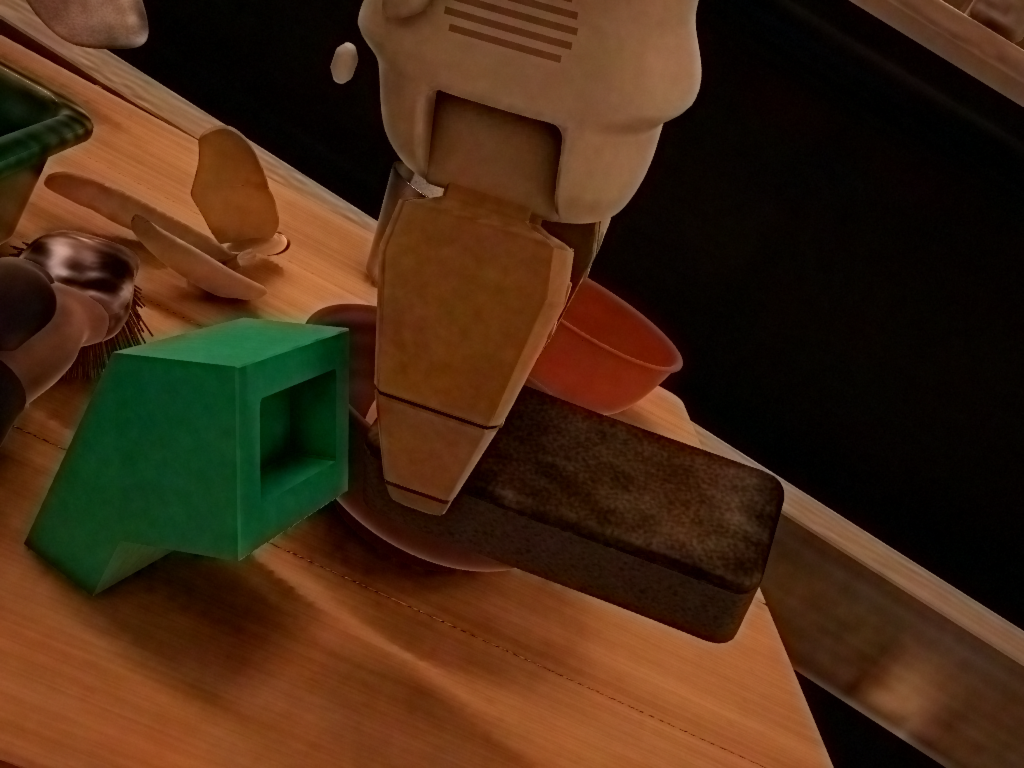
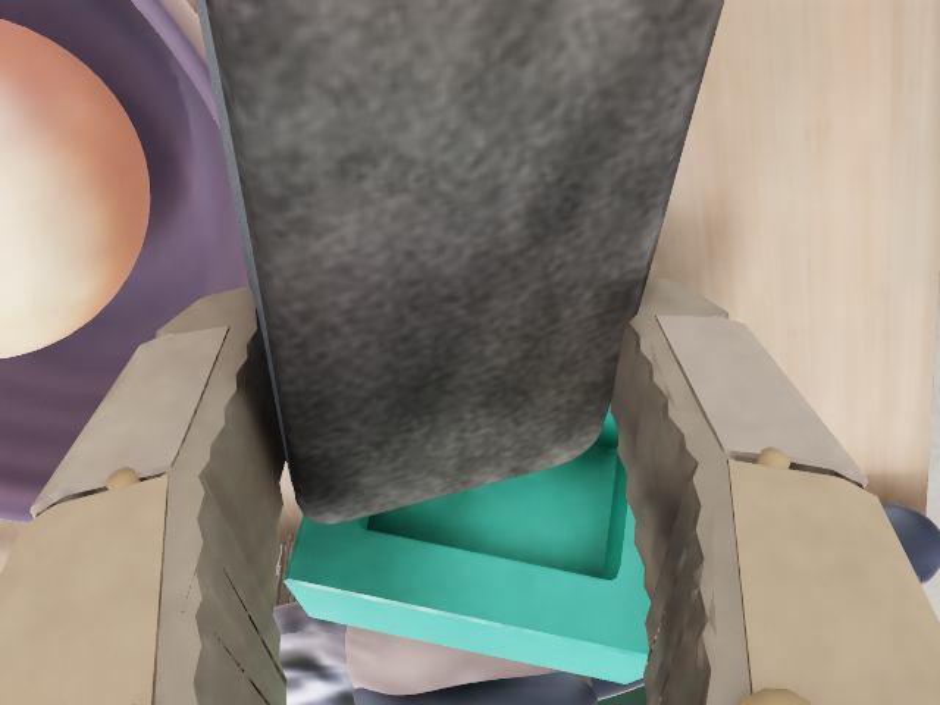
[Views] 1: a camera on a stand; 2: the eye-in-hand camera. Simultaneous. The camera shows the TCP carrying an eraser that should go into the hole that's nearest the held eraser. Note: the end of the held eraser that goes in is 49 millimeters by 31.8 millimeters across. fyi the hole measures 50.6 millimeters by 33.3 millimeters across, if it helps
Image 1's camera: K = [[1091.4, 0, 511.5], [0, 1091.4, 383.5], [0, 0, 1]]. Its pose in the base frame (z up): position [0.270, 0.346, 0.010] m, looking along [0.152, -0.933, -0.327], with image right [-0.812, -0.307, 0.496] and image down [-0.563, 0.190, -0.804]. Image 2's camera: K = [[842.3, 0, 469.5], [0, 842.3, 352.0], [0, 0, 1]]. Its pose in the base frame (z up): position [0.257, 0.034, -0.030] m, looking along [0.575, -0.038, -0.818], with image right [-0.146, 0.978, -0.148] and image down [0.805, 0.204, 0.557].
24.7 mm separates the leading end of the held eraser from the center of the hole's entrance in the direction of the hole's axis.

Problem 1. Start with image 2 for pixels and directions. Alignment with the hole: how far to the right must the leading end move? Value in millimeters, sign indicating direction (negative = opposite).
14.8
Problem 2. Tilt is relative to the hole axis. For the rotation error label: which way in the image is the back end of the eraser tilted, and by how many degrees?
Left, 2.2°
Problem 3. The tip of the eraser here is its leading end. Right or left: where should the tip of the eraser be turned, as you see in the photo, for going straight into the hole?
left
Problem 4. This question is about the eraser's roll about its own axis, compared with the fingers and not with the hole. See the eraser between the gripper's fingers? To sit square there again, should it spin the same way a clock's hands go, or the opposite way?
It should spin the same way as a clock's hands, by 16.7°.
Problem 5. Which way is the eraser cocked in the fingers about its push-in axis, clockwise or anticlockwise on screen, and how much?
anticlockwise, 16.7°
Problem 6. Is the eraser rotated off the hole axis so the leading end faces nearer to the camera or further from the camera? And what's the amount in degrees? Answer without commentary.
Nearer, 14.4 degrees
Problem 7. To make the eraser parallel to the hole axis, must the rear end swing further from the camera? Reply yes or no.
No
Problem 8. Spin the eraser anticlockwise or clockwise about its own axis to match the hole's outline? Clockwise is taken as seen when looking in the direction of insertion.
Clockwise
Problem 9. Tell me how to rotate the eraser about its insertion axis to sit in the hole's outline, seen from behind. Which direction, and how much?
Clockwise, 29.0 degrees
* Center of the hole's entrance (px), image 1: x=300, y=432
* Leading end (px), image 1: x=389, y=424
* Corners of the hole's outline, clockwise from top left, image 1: x=259, y=399, x=336, y=368, x=336, y=461, x=260, y=504
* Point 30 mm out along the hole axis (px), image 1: x=385, y=443
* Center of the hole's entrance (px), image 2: x=501, y=471
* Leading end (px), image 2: x=427, y=421
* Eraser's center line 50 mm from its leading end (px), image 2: x=433, y=186
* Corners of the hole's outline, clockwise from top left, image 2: x=395, y=371, x=637, y=419, x=618, y=582, x=355, y=527
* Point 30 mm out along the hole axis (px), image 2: x=518, y=415
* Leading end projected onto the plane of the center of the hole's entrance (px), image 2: x=426, y=467
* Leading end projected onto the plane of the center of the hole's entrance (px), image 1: x=322, y=415
